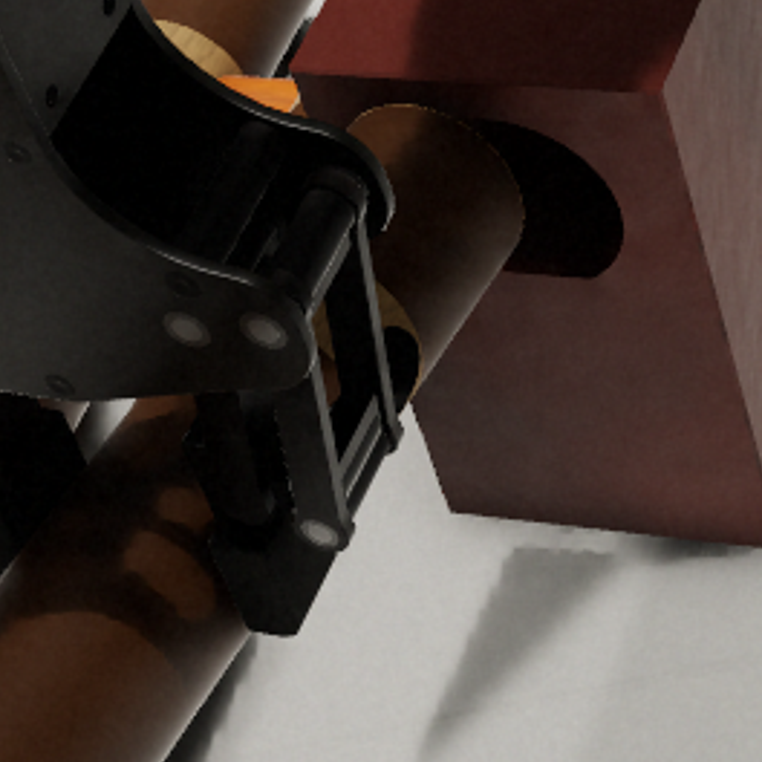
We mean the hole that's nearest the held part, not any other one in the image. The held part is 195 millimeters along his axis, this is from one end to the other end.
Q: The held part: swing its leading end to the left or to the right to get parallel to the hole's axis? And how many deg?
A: Left, 7°

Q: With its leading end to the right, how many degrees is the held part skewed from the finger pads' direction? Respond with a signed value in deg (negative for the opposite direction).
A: 0

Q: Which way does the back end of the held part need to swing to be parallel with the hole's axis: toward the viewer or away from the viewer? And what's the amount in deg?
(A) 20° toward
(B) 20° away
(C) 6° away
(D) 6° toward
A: C

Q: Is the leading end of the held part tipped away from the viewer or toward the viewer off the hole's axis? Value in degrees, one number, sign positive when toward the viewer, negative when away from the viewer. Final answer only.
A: -6
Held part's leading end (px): [429, 190]
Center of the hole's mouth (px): [513, 205]
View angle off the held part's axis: 45°
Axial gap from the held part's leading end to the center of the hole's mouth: 5 mm
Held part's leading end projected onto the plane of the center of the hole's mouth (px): [440, 167]
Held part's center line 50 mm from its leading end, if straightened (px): [306, 443]
